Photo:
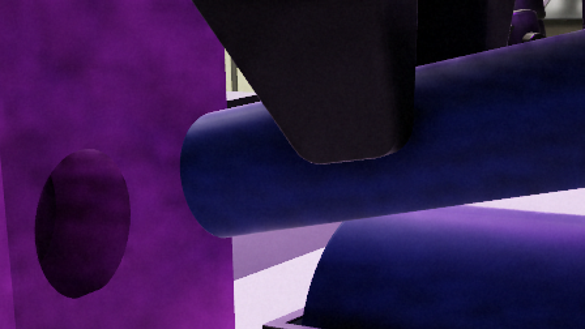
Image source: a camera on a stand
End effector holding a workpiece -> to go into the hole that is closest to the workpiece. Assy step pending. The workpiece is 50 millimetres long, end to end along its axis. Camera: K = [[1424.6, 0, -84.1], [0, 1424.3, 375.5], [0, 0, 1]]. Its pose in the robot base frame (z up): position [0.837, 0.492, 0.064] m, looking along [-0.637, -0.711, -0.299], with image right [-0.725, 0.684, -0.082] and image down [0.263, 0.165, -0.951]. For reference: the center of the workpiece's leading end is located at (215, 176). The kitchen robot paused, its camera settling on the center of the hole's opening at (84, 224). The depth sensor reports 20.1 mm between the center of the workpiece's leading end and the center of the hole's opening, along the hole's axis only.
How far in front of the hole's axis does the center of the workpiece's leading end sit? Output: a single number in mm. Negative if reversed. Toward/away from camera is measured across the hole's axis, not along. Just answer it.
+1.2
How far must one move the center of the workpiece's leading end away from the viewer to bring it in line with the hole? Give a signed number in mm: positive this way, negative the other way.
+1.2
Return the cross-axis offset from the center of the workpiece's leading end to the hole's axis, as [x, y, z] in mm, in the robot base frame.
[0.6, 0.0, -7.5]
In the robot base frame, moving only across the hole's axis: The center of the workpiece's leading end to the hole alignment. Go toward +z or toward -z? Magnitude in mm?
7.5 mm -z
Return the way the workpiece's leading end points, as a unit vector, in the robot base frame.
[-0.01, -0.98, -0.21]
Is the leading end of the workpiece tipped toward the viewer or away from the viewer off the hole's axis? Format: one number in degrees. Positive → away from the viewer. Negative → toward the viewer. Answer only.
+3.4
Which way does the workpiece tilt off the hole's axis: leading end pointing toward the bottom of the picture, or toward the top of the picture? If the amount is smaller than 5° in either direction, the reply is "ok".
Down
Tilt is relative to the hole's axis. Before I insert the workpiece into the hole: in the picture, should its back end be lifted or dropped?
Dropped
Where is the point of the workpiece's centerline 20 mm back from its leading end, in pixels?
(365, 149)
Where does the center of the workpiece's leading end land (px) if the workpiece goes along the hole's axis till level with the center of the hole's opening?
(84, 166)
